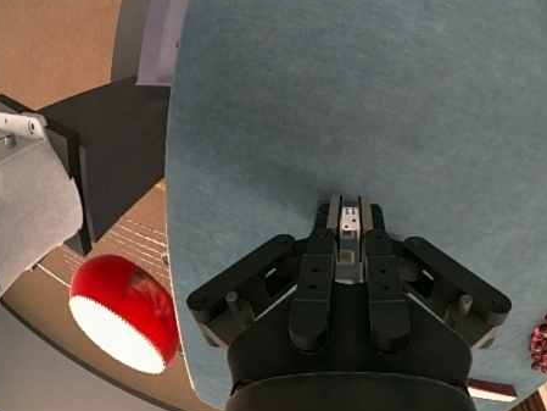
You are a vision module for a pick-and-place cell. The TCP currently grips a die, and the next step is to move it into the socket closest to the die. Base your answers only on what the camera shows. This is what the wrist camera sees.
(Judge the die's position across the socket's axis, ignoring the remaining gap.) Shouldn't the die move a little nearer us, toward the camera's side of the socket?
Yes
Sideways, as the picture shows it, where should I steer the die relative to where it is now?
Further left
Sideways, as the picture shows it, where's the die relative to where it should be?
Too far right
